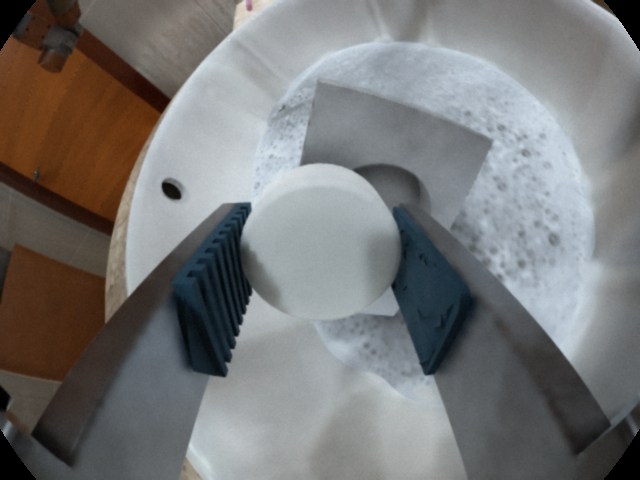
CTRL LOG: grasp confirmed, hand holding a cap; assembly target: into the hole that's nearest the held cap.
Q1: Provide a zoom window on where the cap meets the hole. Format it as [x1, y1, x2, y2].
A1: [140, 0, 500, 360]
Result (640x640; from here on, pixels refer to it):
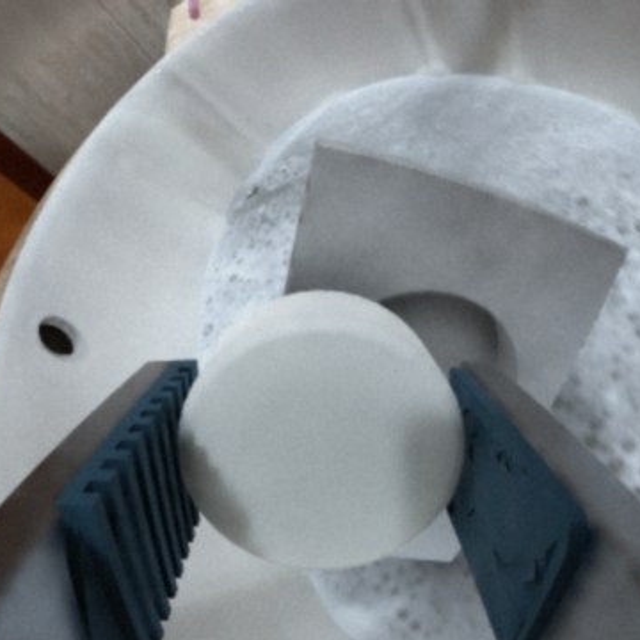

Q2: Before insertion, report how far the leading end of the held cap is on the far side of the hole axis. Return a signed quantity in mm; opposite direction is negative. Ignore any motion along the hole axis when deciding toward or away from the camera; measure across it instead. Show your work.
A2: Leading end at (321, 406), hole at (419, 388)
Gap along the axis ≈ 10.7 mm
Pushed straight in, it lands at (321, 374)
Its miss has a component of 29.5 px towards the camera
Scale that way ≈ 4.28 px/mm
Offset = 29.5 / 4.28 = 6.9 mm
=> -6.9

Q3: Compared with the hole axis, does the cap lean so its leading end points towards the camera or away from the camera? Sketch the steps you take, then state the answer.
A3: Leading end at (321, 406)
20 mm back along its center line: (321, 463)
If it were straight, that would be at (321, 489)
The difference has a component of 22.8 px towards the camera
At about 5.28 px/mm, that's 22.8 / 5.28 = 4.3 mm
Its tail end leans asin(4.3 / 20) = 12° that way, so its leading end points away from the camera
=> away

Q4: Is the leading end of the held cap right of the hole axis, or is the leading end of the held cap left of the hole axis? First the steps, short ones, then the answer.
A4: Leading end at (321, 406), hole at (419, 388)
Gap along the axis ≈ 10.7 mm
Pushed straight in, it lands at (321, 374)
Its miss has a component of 94.8 px left
Scale that way ≈ 5.08 px/mm
Offset = 94.8 / 5.08 = 18.7 mm
=> left

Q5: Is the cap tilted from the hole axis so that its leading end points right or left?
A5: left

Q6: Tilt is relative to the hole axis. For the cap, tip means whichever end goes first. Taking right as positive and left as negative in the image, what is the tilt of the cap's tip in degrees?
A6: -3°

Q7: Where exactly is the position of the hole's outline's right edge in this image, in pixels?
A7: (517, 372)

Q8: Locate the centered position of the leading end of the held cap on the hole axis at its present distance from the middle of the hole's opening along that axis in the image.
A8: (429, 420)
